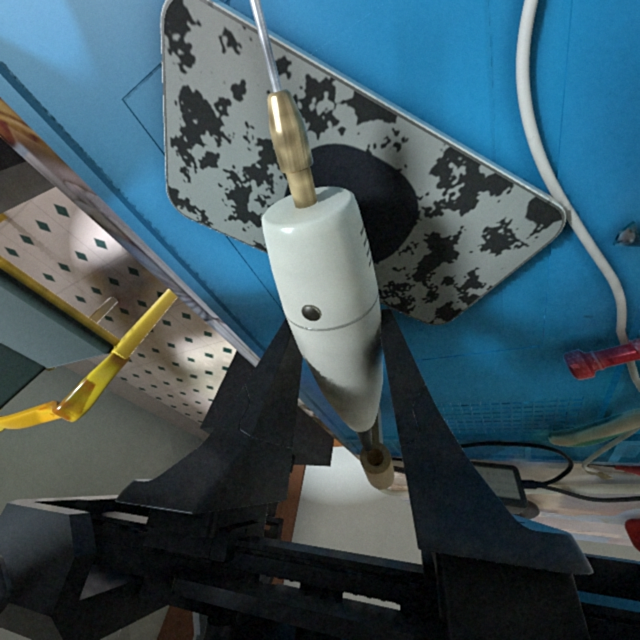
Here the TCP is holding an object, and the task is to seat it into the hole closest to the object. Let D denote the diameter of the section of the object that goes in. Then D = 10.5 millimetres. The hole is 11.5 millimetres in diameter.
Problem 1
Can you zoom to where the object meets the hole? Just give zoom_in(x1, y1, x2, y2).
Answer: zoom_in(320, 400, 420, 500)
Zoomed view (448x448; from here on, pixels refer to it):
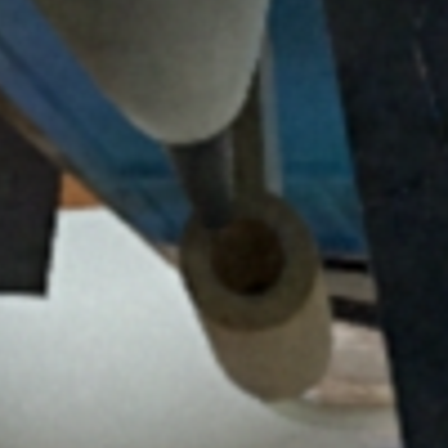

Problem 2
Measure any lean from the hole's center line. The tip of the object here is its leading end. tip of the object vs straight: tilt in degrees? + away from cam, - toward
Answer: -2.2°

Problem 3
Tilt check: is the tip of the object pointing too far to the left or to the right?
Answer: left

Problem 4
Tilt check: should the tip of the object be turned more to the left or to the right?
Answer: right

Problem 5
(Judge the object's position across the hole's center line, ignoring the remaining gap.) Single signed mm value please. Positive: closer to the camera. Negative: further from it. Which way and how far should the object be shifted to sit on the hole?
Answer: 7

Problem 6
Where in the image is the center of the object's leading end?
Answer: [213, 209]

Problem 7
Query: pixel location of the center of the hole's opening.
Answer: [246, 256]

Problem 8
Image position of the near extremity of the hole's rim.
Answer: [259, 296]

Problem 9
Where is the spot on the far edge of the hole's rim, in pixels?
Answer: [233, 217]

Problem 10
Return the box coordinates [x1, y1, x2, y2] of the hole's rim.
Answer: [208, 216, 285, 297]

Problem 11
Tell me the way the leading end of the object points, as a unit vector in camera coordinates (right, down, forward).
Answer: [0.22, 0.72, 0.65]

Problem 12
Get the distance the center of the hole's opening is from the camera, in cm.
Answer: 21.1 cm

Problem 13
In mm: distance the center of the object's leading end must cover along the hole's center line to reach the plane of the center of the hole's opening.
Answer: 2 mm

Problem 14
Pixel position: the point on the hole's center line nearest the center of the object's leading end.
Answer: [244, 251]

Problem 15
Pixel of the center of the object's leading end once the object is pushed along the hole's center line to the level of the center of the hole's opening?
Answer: [215, 214]
